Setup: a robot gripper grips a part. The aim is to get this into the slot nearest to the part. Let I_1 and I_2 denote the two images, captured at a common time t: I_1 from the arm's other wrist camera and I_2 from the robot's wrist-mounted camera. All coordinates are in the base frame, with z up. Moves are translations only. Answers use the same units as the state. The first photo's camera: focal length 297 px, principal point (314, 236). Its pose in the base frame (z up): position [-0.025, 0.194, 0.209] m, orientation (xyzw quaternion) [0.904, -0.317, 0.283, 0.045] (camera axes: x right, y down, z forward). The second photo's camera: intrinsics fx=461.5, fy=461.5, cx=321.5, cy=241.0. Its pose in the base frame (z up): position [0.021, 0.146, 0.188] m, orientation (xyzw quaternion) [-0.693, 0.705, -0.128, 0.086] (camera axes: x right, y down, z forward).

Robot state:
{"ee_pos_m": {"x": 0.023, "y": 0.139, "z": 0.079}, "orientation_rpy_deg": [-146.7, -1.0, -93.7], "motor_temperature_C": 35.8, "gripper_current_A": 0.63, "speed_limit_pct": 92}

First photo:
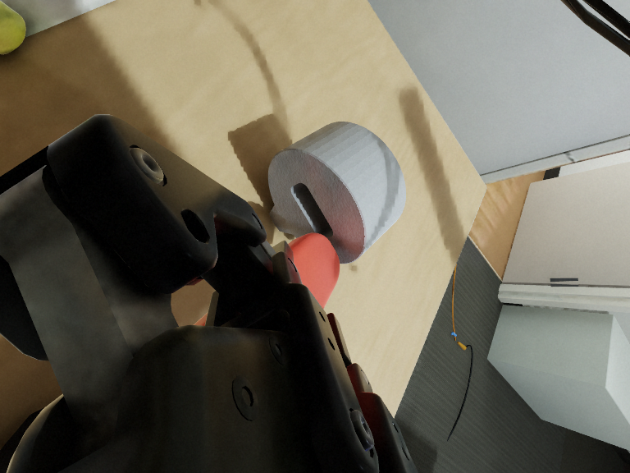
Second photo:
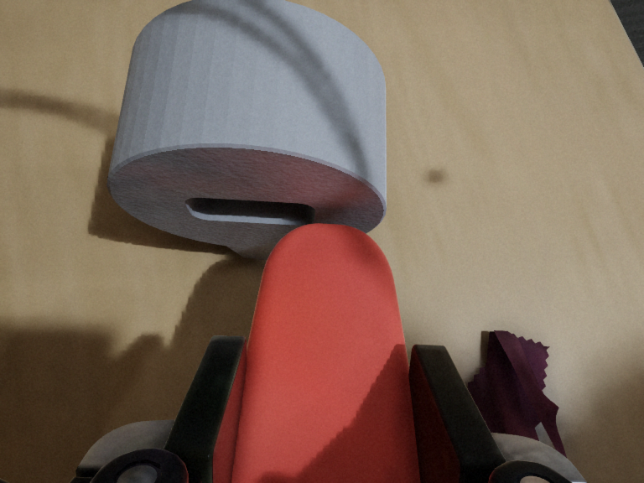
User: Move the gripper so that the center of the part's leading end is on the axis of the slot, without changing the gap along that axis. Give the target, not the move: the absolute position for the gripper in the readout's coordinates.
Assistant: {"x": 0.024, "y": 0.162, "z": 0.077}

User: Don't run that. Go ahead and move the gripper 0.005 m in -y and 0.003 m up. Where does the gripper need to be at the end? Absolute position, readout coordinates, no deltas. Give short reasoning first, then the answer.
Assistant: Now at {"x": 0.023, "y": 0.139, "z": 0.079}
Move by {"x": 0.000, "y": -0.005, "z": 0.003}
x: 0.023 + 0.000 = 0.023
y: 0.139 - 0.005 = 0.134
z: 0.079 + 0.003 = 0.082
Final answer: {"x": 0.023, "y": 0.134, "z": 0.082}
